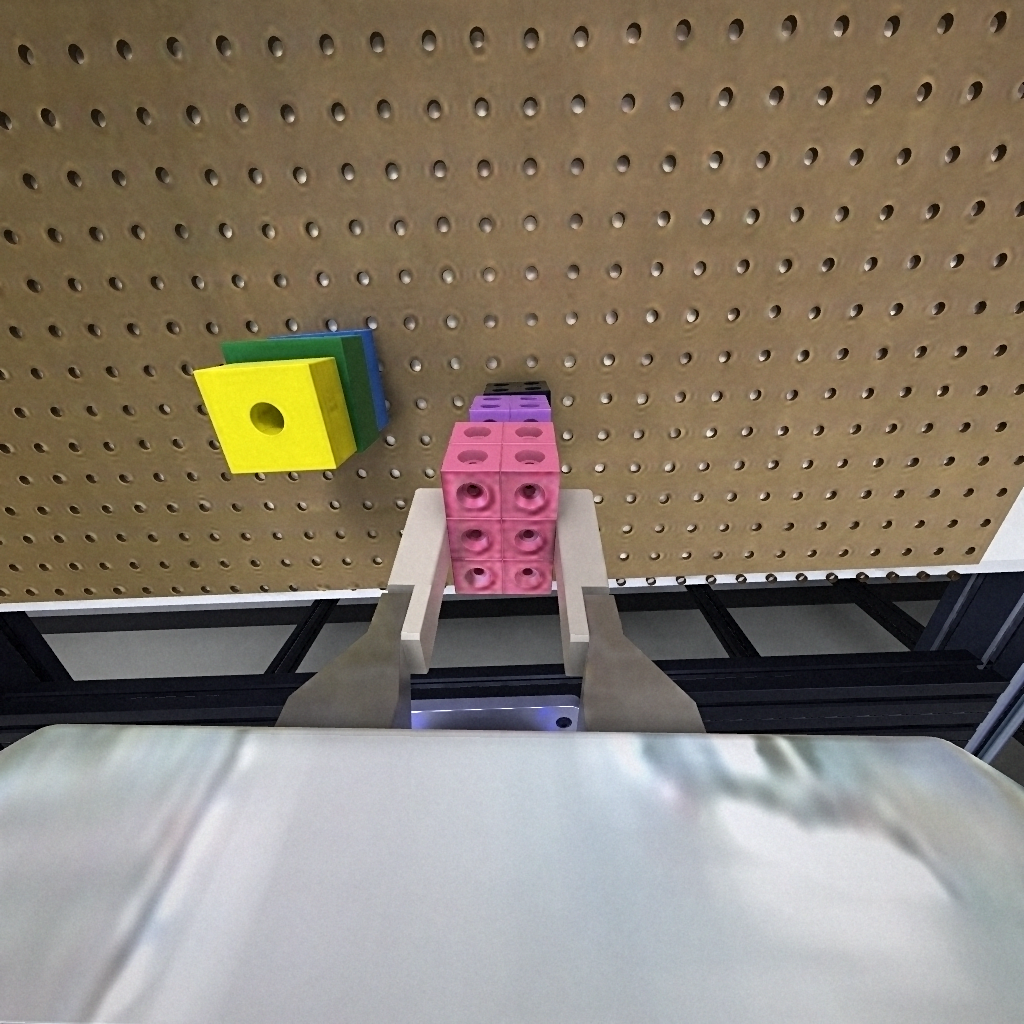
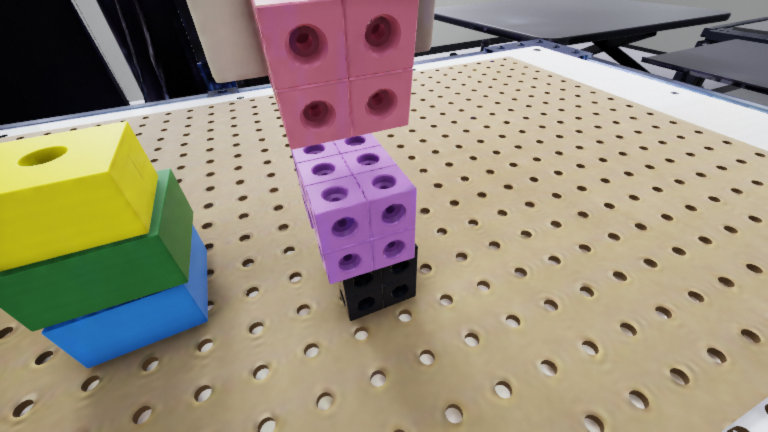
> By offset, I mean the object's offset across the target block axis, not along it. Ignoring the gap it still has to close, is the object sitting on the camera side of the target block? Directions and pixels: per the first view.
Yes
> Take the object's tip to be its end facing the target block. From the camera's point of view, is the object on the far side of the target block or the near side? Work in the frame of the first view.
The near side
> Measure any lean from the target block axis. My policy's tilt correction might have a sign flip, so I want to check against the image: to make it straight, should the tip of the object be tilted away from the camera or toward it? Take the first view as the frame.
The tip should be tilted away from the camera.
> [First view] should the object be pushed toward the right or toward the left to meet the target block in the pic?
toward the right
